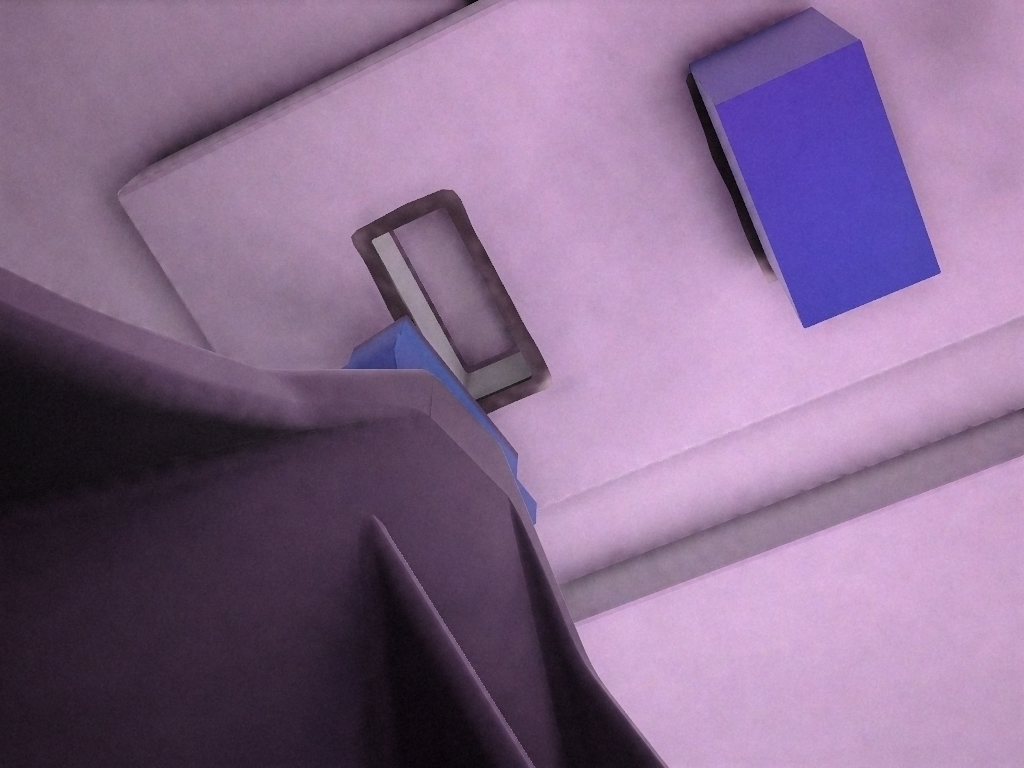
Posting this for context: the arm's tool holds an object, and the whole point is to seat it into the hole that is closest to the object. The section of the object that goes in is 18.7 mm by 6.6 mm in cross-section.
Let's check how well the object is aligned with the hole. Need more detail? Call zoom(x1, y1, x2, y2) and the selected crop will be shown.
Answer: zoom(200, 180, 700, 680)
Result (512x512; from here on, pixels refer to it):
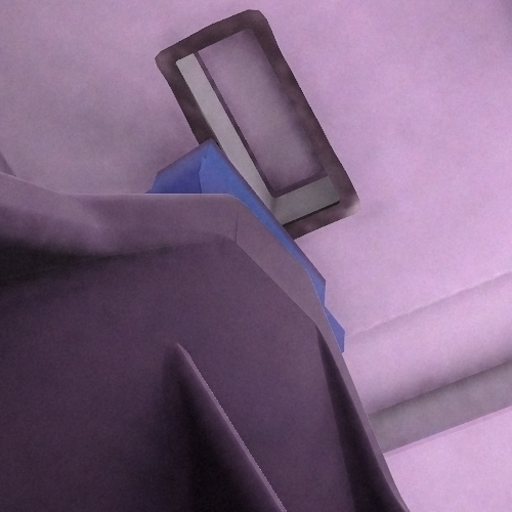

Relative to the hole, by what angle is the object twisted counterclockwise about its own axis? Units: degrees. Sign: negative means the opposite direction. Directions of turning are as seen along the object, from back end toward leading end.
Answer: 10

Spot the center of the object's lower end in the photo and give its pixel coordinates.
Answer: (243, 227)

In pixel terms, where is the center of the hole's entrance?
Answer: (259, 134)

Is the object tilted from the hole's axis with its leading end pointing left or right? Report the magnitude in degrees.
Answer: Right, 1 degree

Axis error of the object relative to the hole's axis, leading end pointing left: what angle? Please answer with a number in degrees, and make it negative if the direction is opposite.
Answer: -1

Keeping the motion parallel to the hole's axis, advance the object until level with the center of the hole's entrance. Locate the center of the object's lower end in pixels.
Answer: (248, 198)

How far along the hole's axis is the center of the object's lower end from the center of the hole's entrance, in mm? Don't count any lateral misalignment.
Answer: 7 mm

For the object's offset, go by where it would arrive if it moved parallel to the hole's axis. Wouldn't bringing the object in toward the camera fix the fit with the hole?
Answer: Yes

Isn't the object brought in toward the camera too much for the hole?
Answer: No

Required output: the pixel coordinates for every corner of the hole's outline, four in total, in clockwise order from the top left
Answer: (171, 62), (251, 25), (343, 202), (267, 235)
